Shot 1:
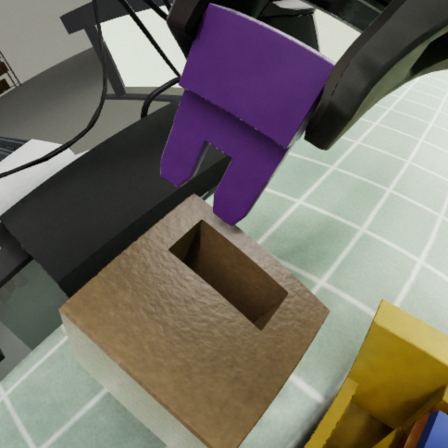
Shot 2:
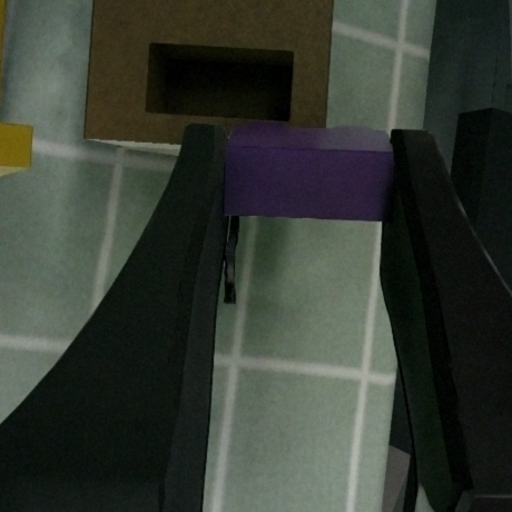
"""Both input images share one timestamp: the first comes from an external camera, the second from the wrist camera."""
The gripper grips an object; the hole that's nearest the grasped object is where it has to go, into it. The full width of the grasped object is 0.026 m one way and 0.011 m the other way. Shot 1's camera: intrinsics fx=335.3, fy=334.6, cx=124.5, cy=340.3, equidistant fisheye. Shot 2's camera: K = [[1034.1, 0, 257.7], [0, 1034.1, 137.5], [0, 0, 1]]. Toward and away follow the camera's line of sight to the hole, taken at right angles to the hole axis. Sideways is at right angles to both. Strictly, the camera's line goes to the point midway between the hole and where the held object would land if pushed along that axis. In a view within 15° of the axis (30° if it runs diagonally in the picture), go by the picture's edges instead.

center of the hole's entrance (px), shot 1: (231, 271)
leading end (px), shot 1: (197, 198)
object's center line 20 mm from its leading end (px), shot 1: (228, 135)
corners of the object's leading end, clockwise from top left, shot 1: (157, 176), (165, 171), (238, 223), (231, 229)
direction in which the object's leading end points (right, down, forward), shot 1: [-0.20, 0.42, 0.88]
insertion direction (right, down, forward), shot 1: [-0.06, 0.28, 0.96]
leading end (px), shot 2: (309, 133)
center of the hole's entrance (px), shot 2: (219, 81)
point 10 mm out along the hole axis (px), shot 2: (215, 77)
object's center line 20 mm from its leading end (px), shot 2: (308, 151)
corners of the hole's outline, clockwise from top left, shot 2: (149, 42), (294, 51), (289, 121), (144, 112)
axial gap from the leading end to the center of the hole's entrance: 3 mm
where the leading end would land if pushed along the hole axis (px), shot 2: (309, 133)
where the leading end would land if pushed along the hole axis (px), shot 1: (194, 205)
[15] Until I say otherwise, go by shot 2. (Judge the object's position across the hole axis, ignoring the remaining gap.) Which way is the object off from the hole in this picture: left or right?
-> right
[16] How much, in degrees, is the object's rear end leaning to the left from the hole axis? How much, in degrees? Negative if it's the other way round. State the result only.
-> 0
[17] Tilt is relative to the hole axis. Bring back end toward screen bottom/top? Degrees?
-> Toward screen top, 12°
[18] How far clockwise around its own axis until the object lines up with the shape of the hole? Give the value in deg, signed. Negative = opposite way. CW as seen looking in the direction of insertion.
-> +1
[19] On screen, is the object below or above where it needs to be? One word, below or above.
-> below
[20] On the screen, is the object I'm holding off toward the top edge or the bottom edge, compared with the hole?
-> bottom
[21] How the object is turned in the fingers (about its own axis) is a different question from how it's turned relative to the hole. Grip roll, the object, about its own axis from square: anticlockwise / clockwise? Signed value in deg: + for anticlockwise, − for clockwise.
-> -1
